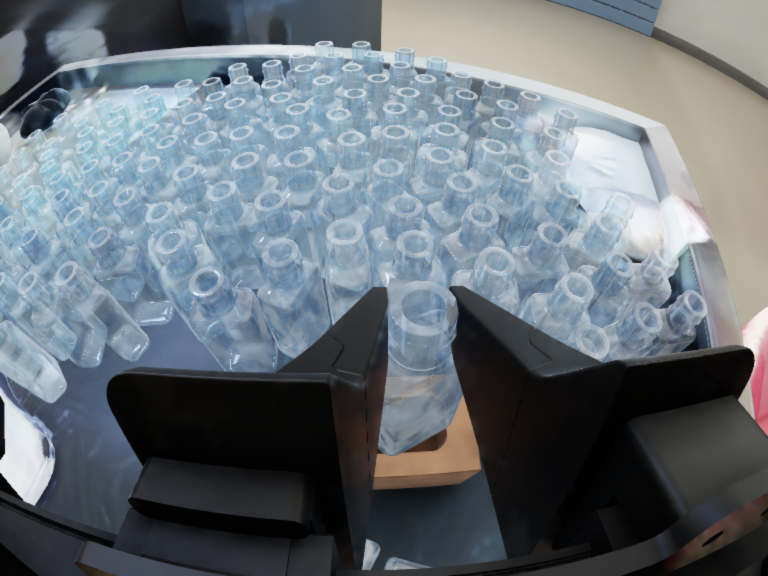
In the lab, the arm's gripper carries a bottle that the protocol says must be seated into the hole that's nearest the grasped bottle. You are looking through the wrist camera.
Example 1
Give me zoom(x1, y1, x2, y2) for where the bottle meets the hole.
zoom(300, 270, 510, 480)
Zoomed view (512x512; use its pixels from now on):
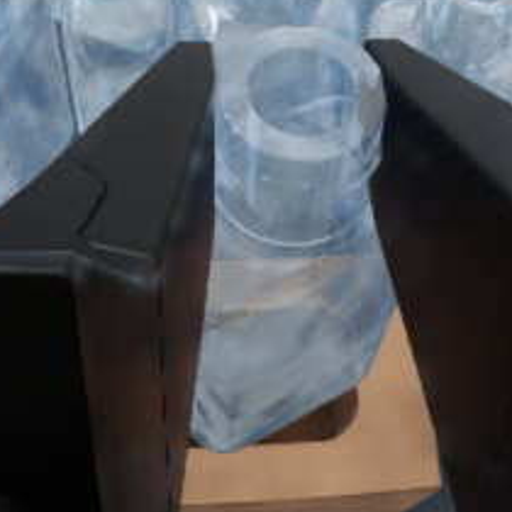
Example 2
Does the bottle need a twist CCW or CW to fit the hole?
It needs a 26° twist CW.
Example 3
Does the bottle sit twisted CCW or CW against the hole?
It sits twisted 26° CCW.
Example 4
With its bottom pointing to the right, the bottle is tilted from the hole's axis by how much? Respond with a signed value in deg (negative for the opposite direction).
2
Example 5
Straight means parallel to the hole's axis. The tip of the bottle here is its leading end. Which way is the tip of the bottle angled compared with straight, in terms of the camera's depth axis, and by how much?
Toward the camera, 4°
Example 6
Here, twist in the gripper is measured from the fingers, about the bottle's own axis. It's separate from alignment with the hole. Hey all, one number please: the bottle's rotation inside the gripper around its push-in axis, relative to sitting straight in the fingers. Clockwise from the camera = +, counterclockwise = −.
-28°
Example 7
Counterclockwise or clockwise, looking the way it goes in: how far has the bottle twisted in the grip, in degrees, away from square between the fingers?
counterclockwise, 28 degrees
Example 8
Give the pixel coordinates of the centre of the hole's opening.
[253, 376]
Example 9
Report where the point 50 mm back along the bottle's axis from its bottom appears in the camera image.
[283, 234]
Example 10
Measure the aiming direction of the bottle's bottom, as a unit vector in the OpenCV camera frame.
[0.00, 0.64, 0.77]
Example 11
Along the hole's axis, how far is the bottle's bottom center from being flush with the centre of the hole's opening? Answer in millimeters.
5.2 mm
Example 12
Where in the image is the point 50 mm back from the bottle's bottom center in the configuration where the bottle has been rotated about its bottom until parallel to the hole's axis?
[293, 262]
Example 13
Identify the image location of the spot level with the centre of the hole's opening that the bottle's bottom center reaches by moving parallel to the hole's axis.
[262, 376]
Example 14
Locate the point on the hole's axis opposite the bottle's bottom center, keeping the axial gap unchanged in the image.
[255, 368]
